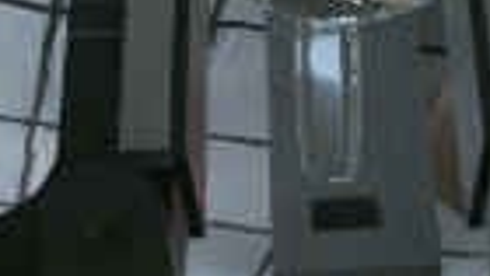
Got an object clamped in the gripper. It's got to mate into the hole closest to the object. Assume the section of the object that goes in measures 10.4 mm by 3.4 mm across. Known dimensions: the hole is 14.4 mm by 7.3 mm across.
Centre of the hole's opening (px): (344, 213)
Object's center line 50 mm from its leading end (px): (329, 89)
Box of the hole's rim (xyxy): [308, 196, 382, 231]
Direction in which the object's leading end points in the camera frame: [0.04, 0.32, 0.95]
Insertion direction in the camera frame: [0.05, 0.56, 0.83]
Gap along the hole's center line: 5.5 mm
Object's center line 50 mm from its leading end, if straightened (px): (325, 16)
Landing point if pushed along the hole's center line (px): (330, 187)
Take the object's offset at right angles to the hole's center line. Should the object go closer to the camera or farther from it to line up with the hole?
Closer
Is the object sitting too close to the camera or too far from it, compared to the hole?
Too far
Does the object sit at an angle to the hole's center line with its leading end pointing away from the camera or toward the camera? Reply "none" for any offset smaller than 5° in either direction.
Away
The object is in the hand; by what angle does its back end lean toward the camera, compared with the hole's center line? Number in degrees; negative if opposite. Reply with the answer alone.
15
